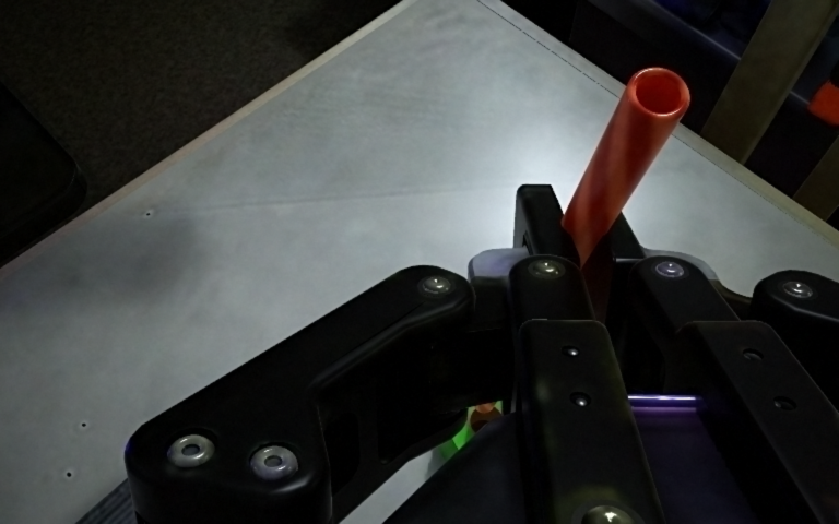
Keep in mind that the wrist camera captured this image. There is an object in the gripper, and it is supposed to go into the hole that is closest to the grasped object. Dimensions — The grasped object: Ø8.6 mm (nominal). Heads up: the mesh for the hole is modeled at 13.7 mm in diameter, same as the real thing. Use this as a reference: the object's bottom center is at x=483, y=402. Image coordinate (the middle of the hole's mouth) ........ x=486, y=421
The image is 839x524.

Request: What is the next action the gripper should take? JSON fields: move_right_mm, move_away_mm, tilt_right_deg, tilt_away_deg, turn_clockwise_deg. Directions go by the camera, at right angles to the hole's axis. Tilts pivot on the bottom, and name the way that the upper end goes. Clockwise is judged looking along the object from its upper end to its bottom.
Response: {"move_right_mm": 2.8, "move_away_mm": -5.3, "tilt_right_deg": -4, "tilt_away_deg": 9, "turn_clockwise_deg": 0}
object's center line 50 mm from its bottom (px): x=498, y=376
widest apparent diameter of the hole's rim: 34 px
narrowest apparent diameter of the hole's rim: 32 px
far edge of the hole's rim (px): x=489, y=405
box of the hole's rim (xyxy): [470, 405, 503, 437]
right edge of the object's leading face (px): x=494, y=405
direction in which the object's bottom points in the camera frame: [-0.03, 0.35, 0.94]
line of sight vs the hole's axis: 19°
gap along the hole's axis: 6.2 mm
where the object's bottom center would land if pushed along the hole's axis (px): x=482, y=407
